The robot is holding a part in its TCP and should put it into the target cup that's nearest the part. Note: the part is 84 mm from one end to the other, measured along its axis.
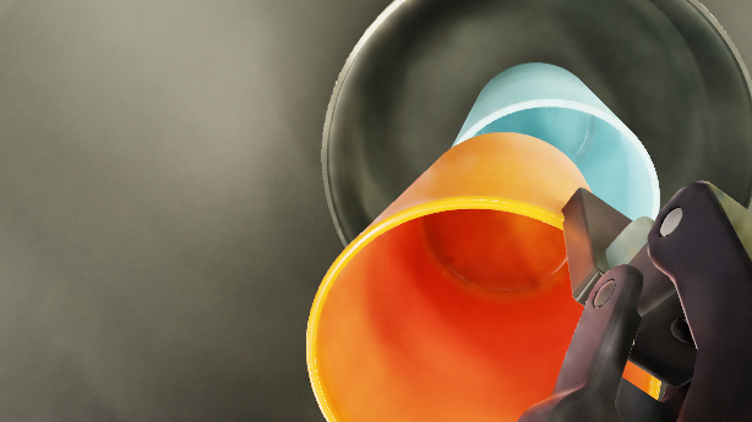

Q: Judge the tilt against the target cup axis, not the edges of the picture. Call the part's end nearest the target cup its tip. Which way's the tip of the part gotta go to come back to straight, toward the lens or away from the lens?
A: Toward
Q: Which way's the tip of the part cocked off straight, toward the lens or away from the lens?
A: Away
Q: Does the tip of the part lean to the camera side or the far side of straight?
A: It leans to the far side, by 4°.
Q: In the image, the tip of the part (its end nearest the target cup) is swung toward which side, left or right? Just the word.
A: right
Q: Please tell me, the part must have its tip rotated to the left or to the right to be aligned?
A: To the left.
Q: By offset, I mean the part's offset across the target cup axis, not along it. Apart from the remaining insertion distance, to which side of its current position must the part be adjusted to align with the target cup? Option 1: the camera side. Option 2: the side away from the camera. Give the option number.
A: 2
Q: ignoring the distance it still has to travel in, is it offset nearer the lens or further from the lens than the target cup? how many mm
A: nearer the lens, 13.3 mm
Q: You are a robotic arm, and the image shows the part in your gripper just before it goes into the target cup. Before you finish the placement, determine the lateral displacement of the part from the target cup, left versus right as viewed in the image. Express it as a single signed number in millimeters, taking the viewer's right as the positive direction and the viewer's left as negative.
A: -14.0 mm
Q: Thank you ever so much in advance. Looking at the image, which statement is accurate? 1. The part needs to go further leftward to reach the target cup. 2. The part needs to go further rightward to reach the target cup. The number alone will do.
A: 2
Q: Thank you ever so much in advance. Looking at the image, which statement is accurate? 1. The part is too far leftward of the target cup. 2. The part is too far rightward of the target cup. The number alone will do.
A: 1
